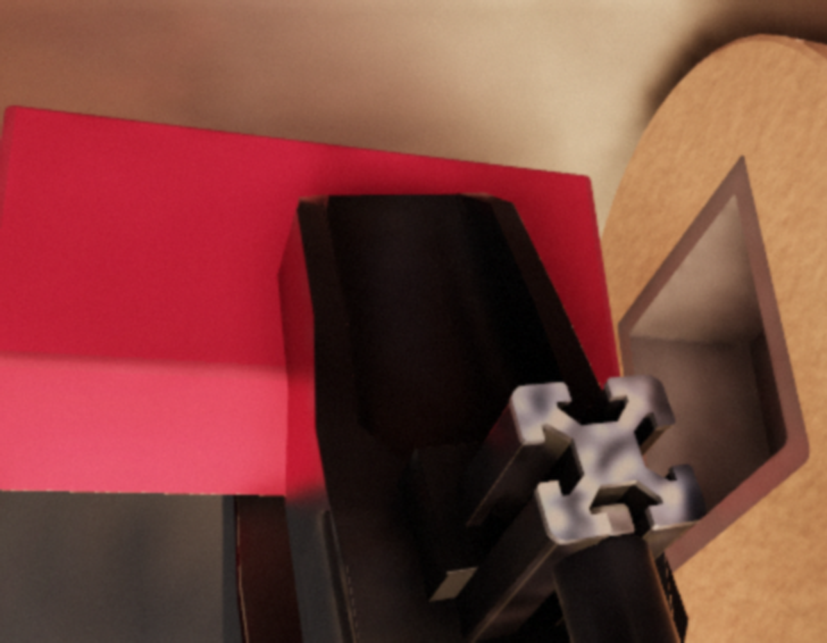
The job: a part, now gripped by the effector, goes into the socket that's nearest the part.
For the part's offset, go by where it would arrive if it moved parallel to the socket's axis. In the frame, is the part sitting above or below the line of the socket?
Above
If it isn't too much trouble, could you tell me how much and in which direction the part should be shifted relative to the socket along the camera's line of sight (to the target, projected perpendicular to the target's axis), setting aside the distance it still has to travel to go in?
12 mm toward the camera
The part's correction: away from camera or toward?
Toward the camera.
